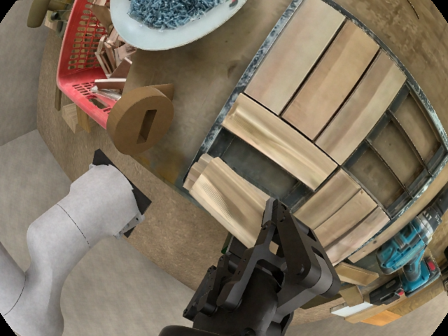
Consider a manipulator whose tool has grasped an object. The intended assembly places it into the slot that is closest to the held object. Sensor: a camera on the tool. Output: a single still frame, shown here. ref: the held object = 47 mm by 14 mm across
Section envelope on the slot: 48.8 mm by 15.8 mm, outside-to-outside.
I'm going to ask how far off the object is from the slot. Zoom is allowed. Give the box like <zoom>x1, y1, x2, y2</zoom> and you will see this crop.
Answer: <zoom>130, 70, 320, 260</zoom>
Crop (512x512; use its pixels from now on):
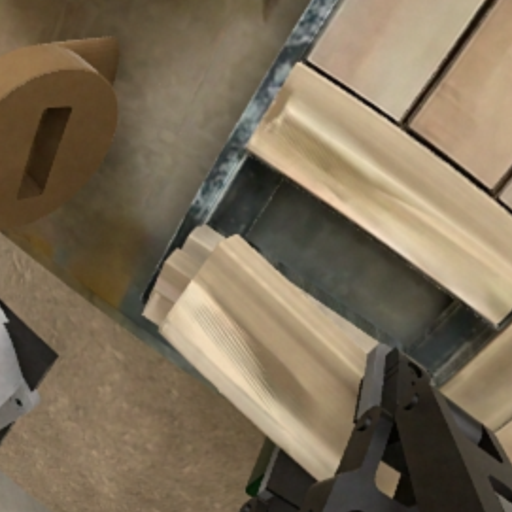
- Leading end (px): [195, 283]
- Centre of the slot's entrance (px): [42, 154]
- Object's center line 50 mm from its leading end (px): [296, 380]
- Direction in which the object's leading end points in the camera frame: [-0.72, -0.67, 0.15]
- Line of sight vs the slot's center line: 51°
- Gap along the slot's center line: 92.9 mm
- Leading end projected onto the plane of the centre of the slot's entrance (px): [51, 138]

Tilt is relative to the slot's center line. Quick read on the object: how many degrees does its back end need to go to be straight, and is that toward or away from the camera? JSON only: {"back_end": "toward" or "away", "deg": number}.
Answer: {"back_end": "toward", "deg": 4}

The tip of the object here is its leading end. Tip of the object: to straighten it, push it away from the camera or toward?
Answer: Away

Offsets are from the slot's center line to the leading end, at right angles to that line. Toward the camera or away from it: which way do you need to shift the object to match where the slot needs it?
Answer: Away
